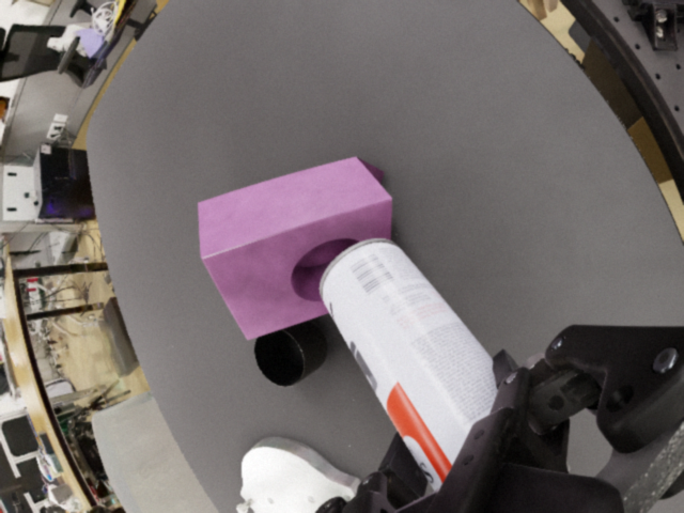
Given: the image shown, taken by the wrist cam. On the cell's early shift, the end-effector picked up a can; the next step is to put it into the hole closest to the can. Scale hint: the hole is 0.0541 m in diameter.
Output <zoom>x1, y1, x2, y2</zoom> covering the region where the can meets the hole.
<zoom>220, 90, 580, 450</zoom>
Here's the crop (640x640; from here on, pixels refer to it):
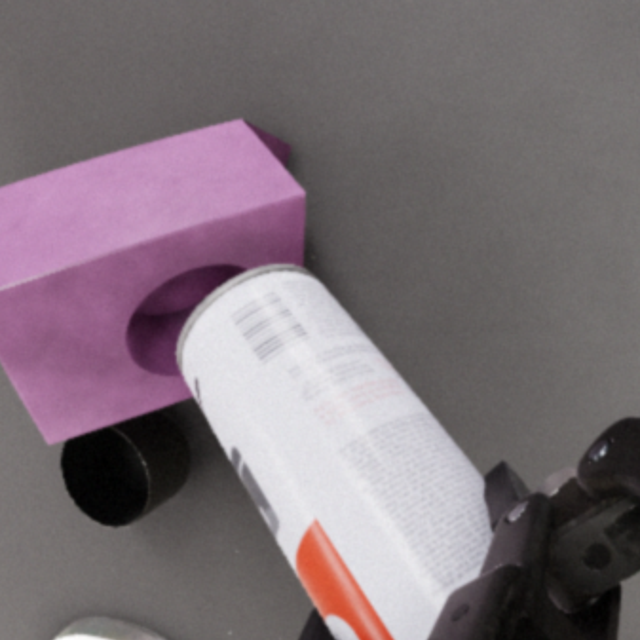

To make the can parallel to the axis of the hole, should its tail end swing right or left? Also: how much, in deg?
Left, 5 deg

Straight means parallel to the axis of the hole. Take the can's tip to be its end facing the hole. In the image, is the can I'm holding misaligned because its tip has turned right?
No

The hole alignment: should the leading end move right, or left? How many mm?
Left, 14.4 mm

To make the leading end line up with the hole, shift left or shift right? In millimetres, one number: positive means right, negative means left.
-14.4

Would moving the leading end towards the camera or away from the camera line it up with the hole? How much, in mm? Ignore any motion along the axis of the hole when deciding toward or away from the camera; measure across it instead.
Away, 9.0 mm

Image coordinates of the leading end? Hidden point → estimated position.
(251, 328)

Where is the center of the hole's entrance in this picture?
(200, 324)

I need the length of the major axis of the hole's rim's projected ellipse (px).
154 px

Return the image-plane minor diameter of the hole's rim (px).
99 px

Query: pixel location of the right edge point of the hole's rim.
(269, 289)

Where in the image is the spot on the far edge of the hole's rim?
(223, 363)

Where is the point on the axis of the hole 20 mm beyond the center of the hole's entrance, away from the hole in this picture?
(221, 366)

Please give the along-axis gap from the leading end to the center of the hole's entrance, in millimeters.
18.6 mm

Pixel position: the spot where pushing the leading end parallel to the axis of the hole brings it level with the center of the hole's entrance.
(229, 290)
